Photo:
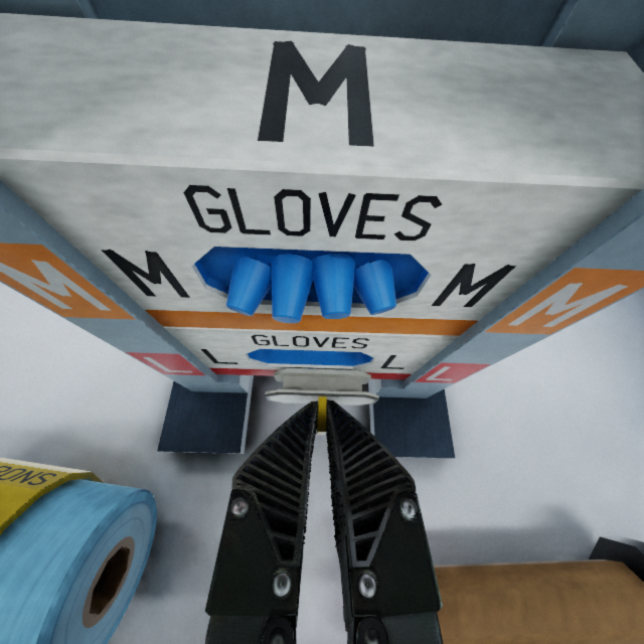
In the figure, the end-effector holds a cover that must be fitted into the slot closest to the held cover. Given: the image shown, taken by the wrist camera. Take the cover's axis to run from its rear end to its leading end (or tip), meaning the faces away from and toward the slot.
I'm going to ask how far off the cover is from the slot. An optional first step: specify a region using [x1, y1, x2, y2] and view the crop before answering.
[200, 270, 420, 490]
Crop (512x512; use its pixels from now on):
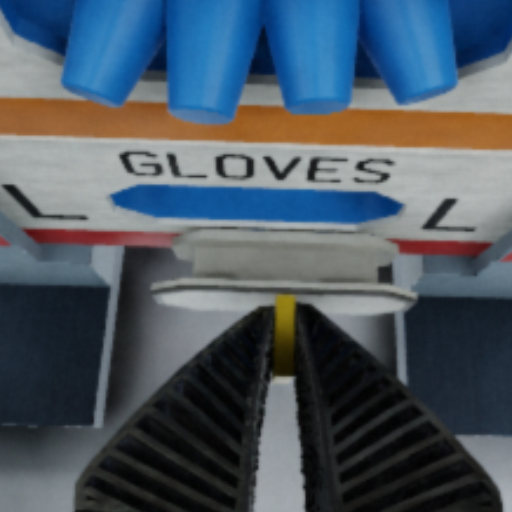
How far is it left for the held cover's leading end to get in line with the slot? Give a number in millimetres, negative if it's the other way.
6.2
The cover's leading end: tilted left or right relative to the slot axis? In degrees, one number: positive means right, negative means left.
0
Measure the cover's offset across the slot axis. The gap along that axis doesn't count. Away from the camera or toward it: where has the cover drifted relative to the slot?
Away from it
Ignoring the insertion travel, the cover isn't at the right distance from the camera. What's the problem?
It's too far from the camera.
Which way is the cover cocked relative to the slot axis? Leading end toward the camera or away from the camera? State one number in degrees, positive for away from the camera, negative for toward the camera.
0
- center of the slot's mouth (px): (256, 209)
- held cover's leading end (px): (285, 245)
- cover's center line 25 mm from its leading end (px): (282, 360)
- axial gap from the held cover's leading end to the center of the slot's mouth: 1.3 mm
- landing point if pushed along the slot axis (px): (285, 240)
